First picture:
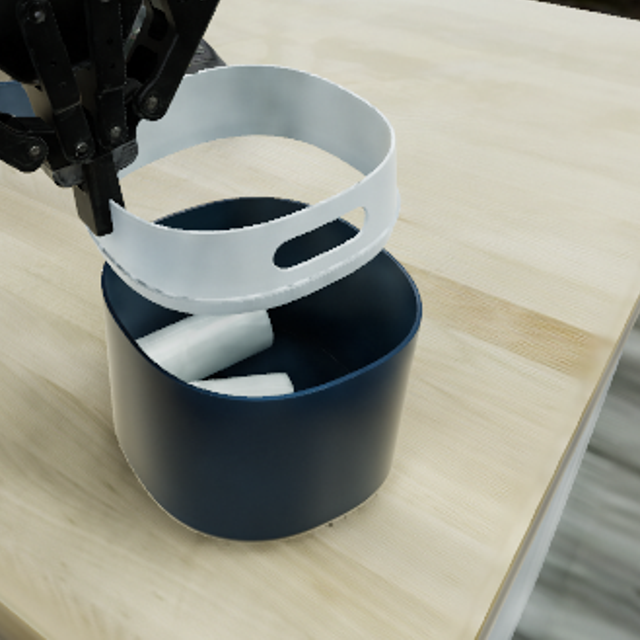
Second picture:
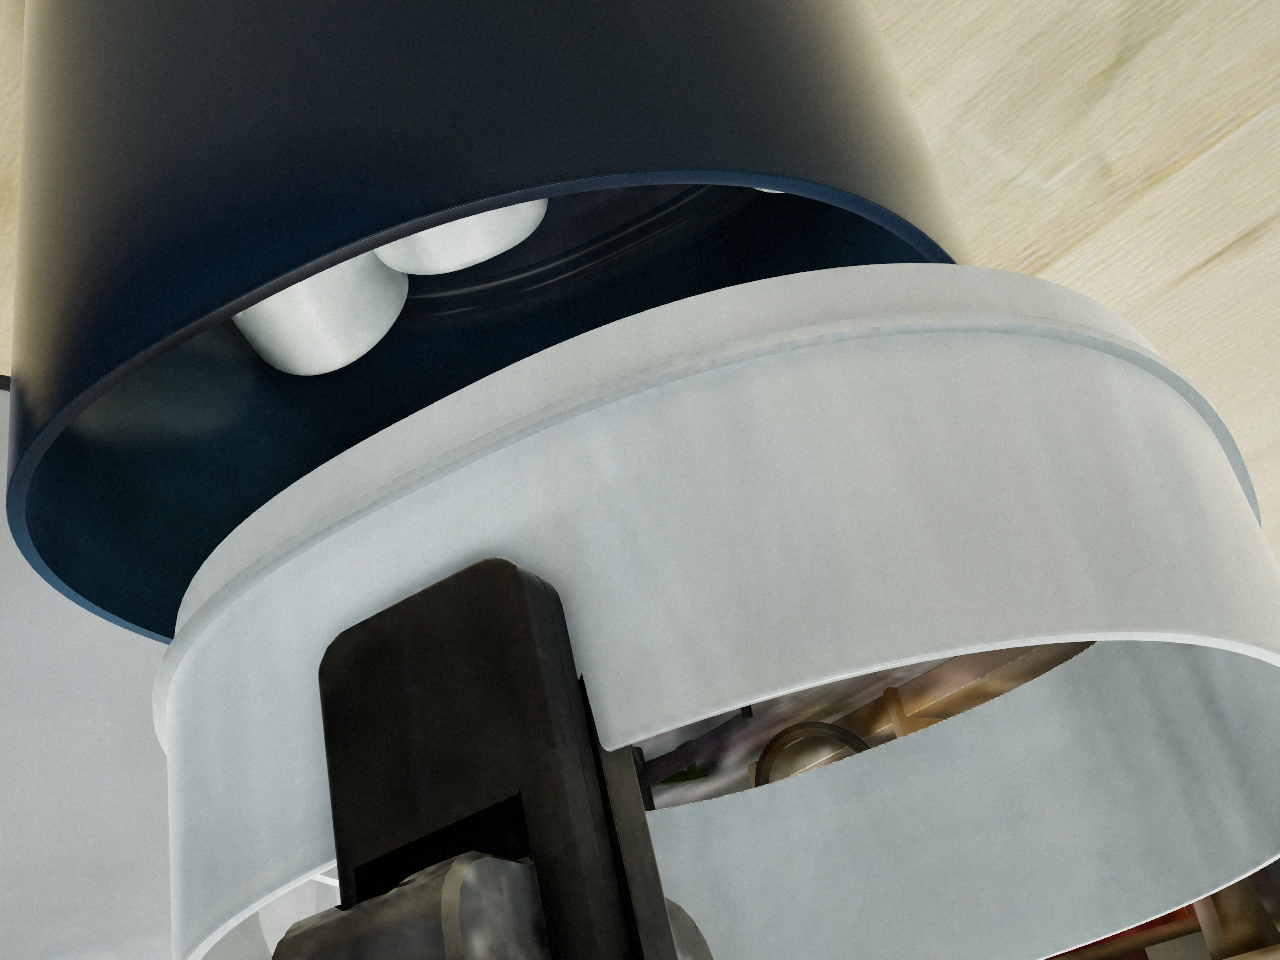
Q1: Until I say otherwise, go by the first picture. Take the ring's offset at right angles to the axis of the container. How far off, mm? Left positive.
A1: 10 mm
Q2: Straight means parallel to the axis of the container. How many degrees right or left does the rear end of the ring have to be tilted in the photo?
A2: 5.8° right.
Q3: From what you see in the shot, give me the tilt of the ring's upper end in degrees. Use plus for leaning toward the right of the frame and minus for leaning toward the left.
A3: -5.8°
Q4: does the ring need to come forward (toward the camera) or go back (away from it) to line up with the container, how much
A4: forward, 18 mm
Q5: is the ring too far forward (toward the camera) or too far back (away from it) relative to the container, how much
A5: too far back, 18 mm
